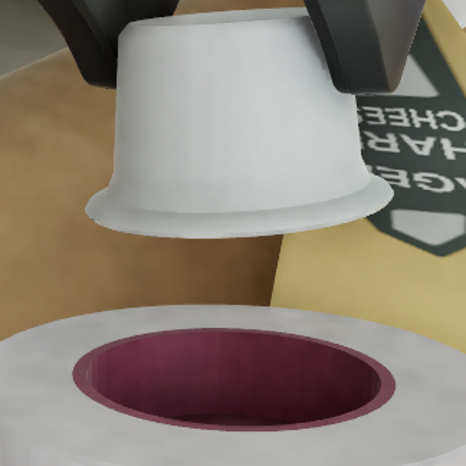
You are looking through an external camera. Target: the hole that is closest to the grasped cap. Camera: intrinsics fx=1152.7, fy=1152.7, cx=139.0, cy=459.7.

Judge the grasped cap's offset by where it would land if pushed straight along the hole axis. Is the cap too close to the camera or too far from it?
Too close
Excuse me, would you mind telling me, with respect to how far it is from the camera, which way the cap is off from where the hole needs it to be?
Too near the camera
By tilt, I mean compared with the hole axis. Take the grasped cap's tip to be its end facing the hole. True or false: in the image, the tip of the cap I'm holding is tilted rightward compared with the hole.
True
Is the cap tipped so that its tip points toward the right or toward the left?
Its tip points toward the right.
